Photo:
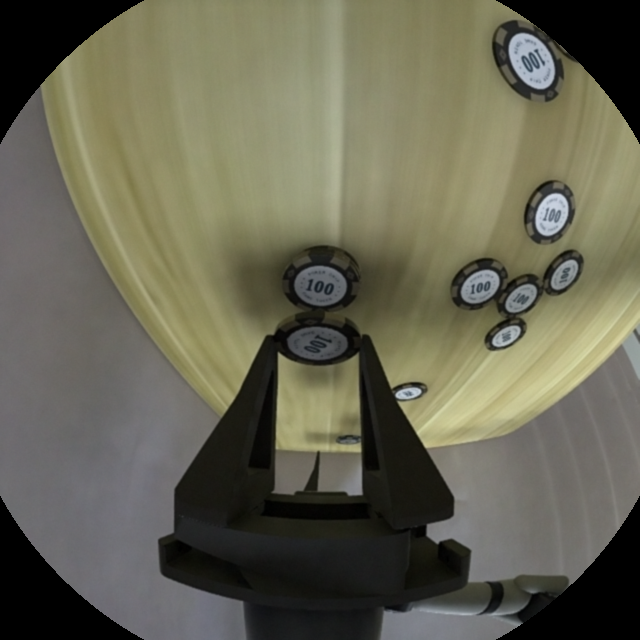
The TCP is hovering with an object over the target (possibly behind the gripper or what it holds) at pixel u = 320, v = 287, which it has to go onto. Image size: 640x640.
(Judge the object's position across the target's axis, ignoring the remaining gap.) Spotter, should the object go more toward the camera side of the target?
Yes
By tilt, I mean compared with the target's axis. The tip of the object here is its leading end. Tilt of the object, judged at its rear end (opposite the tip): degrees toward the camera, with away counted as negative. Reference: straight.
-3.3°
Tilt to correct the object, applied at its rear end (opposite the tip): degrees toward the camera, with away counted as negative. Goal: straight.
3.3°
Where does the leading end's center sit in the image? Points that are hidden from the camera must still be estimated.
[317, 339]
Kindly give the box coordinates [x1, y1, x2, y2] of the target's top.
[282, 254, 359, 314]
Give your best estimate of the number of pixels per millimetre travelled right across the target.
1.9
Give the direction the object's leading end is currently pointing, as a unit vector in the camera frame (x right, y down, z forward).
[0.02, -0.79, 0.62]
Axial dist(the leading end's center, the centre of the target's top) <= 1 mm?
No
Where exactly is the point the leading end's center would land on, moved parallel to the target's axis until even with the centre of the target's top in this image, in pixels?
[320, 296]
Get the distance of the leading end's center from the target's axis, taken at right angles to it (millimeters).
6 mm
